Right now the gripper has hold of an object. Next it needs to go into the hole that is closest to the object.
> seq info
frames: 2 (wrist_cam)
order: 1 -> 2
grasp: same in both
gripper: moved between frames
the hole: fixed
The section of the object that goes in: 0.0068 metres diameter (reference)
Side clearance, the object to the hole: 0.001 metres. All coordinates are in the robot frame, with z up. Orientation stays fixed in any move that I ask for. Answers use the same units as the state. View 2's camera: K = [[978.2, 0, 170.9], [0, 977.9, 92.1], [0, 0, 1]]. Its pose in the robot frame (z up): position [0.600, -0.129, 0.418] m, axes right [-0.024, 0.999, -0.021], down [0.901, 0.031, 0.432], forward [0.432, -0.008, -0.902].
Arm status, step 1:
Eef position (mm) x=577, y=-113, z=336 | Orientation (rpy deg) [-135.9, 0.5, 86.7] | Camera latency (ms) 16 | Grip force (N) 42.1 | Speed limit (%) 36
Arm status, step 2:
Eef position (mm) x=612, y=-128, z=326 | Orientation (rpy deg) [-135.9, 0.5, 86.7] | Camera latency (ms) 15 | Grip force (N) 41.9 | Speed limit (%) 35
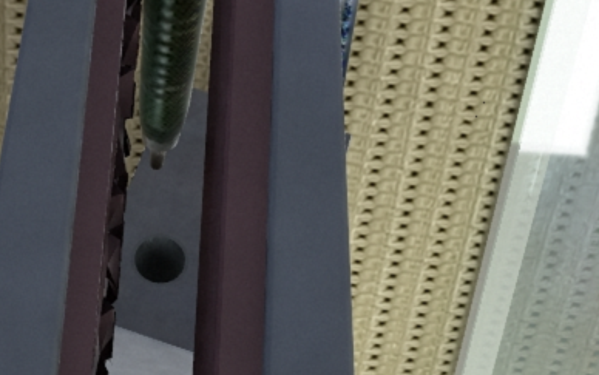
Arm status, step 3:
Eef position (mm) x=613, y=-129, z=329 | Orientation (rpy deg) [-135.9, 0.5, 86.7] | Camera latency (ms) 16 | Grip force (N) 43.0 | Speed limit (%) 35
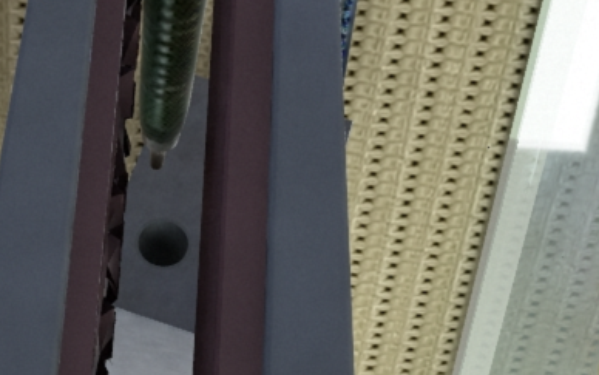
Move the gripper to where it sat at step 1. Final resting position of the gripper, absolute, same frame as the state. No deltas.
x=577, y=-113, z=336
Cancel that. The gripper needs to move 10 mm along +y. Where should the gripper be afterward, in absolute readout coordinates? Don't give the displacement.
x=613, y=-119, z=329
